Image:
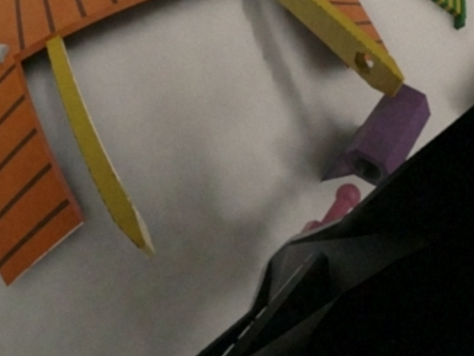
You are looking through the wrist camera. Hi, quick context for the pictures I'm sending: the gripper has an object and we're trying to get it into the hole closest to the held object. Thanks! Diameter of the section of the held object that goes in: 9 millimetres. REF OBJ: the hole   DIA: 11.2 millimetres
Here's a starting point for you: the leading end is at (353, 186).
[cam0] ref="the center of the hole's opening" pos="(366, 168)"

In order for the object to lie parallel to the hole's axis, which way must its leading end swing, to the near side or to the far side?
near side

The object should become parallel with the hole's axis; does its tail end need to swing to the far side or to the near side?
far side

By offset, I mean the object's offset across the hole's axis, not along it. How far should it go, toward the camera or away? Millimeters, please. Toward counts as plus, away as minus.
+6.8 mm

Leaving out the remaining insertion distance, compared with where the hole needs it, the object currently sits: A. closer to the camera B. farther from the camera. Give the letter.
B
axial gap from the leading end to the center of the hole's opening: 5.1 mm
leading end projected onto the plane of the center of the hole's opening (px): (360, 175)
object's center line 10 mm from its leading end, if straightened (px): (339, 209)
